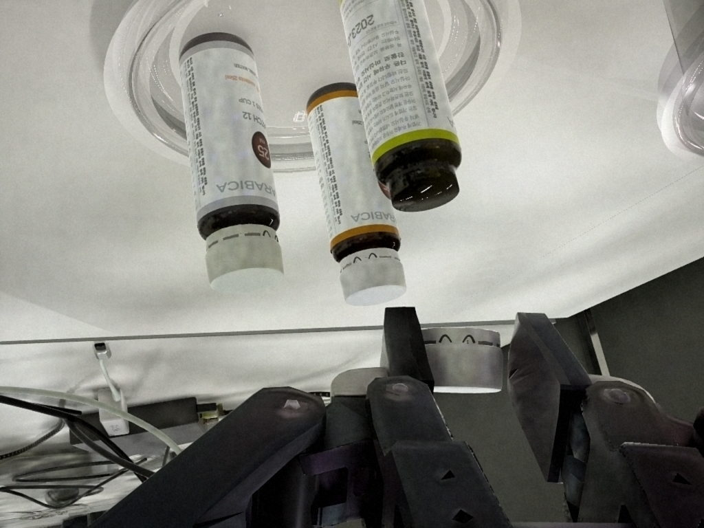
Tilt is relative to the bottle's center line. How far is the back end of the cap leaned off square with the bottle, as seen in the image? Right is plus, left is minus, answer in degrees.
-13°
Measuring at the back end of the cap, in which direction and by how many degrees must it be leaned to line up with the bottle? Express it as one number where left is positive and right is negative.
-13°
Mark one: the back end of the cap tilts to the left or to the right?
left
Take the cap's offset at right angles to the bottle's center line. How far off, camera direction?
6.1 mm too close to the camera.
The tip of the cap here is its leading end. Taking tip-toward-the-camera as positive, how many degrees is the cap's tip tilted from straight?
4 degrees
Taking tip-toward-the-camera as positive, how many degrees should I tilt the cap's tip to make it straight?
-4 degrees
